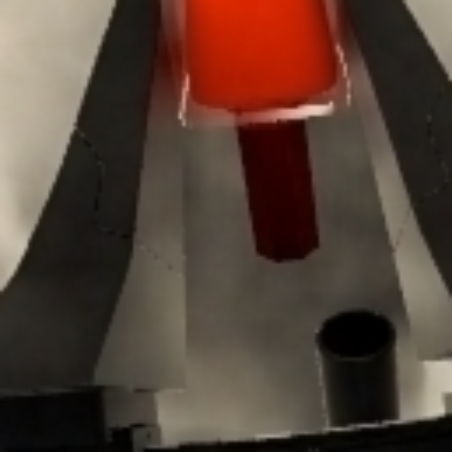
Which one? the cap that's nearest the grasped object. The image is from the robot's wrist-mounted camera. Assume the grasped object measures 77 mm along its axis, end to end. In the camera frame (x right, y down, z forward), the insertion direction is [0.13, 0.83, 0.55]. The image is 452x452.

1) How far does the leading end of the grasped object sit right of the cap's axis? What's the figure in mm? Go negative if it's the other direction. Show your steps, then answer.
Leading end at [287, 242], cap at [355, 334]
Gap along the axis ≈ 23.7 mm
Pushed straight in, it lands at [301, 337]
Its miss has a component of 54.4 px left
Scale that way ≈ 4.86 px/mm
Offset = 54.4 / 4.86 = 11.2 mm
Answer: -11.2

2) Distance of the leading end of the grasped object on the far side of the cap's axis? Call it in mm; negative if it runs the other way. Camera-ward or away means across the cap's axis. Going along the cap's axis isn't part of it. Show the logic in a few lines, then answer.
Leading end at [287, 242], cap at [355, 334]
Gap along the axis ≈ 23.7 mm
Pushed straight in, it lands at [301, 337]
Its miss has a component of 3.6 px farther from the camera
Scale that way ≈ 3.13 px/mm
Offset = 3.6 / 3.13 = 1.2 mm
Answer: 1.2

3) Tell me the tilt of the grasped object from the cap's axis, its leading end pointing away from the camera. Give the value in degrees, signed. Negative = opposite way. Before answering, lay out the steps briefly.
If it were straight, the grasped object would be seen about 56° from end-on
It's seen about 56° from end-on
Its tail end leans 56 - 56 = 0°
Answer: 0
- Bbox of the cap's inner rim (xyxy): [321, 312, 390, 357]
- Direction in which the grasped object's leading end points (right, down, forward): [0.12, 0.82, 0.56]
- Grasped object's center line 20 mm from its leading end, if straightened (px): [273, 150]
